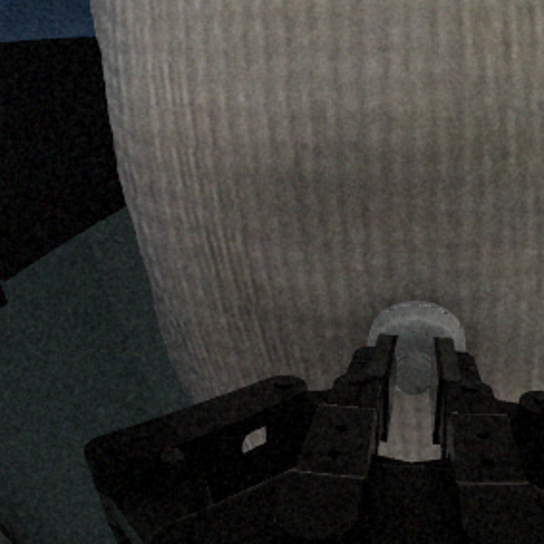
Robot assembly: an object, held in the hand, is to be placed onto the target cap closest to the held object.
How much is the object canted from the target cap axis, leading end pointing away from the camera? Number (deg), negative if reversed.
8
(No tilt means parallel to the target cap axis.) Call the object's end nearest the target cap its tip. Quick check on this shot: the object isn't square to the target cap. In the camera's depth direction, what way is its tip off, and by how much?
Away from the camera, 8°
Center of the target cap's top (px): x=415, y=359
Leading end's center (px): x=414, y=366
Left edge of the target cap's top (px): x=366, y=355
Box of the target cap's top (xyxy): [366, 320, 464, 395]
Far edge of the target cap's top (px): x=412, y=395
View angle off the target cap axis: 39°
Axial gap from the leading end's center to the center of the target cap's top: 4.4 mm
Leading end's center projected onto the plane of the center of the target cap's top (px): x=415, y=359
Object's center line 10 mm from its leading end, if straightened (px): x=412, y=384
